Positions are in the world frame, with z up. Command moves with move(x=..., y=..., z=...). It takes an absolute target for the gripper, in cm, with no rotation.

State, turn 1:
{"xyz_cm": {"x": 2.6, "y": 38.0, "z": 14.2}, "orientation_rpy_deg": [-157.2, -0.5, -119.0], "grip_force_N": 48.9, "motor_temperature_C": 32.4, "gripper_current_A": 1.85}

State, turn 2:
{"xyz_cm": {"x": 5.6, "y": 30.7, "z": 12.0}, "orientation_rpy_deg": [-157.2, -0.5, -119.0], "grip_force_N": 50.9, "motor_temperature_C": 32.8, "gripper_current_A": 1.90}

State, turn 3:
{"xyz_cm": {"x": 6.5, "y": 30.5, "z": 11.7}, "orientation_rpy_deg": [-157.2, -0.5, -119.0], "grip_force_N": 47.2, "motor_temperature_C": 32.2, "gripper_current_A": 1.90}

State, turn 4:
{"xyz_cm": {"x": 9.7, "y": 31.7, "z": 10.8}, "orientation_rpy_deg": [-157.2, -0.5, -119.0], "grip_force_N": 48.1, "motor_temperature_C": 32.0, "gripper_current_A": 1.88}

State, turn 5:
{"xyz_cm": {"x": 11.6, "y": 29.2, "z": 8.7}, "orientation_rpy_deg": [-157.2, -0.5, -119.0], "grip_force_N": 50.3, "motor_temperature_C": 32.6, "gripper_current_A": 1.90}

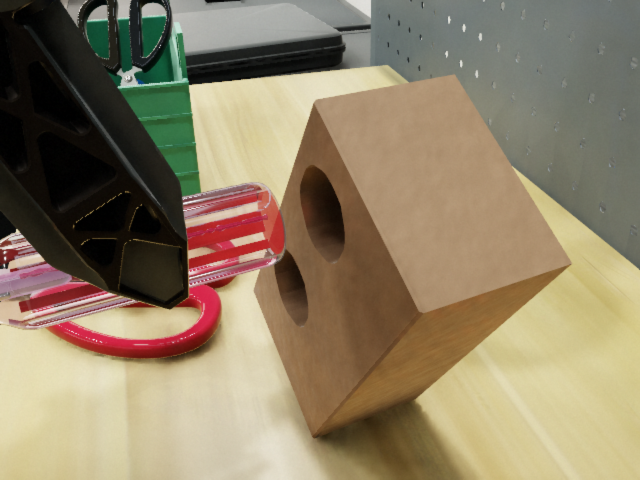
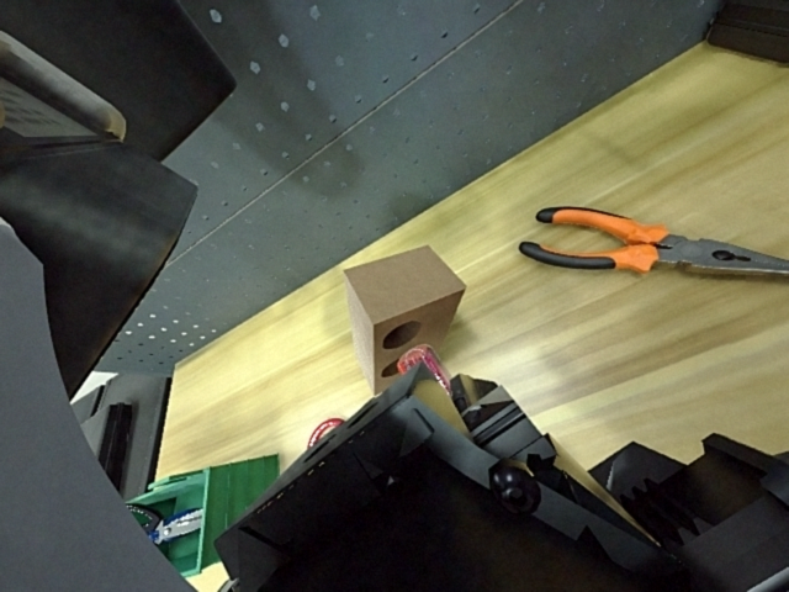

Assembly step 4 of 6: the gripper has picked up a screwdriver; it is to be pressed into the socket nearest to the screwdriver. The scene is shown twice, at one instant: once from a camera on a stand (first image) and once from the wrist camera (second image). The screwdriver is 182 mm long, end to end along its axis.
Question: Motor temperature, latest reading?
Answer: 32.6 C

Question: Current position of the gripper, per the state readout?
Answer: {"x": 11.6, "y": 29.2, "z": 8.7}

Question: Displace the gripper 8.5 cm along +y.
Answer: move(x=11.6, y=37.7, z=8.7)

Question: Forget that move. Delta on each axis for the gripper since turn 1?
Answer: {"x": 9.0, "y": -8.8, "z": -5.5}
